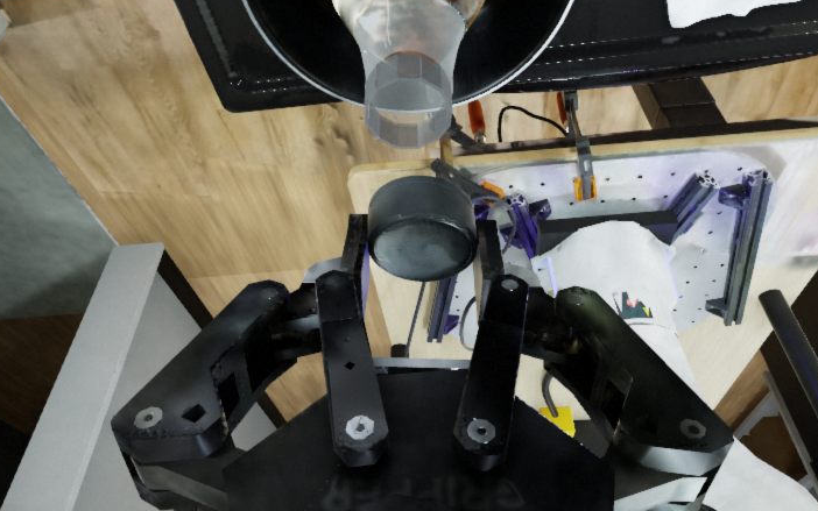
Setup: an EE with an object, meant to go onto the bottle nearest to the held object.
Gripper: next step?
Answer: Move the object 4.4 mm left and 20.0 mm towards the camera. Then push it straight on.

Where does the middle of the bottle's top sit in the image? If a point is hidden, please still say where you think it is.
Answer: [408, 115]

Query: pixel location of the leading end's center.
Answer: [421, 211]

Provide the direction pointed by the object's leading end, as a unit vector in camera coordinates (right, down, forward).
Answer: [-0.01, -0.76, 0.64]

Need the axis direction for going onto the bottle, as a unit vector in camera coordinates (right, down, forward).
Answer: [-0.01, -0.76, 0.65]

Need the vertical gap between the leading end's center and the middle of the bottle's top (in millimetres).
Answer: 32.2 mm

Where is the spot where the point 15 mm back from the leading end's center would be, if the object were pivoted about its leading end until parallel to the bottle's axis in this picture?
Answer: [422, 242]

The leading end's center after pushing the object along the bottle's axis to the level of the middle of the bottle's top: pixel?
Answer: [419, 154]
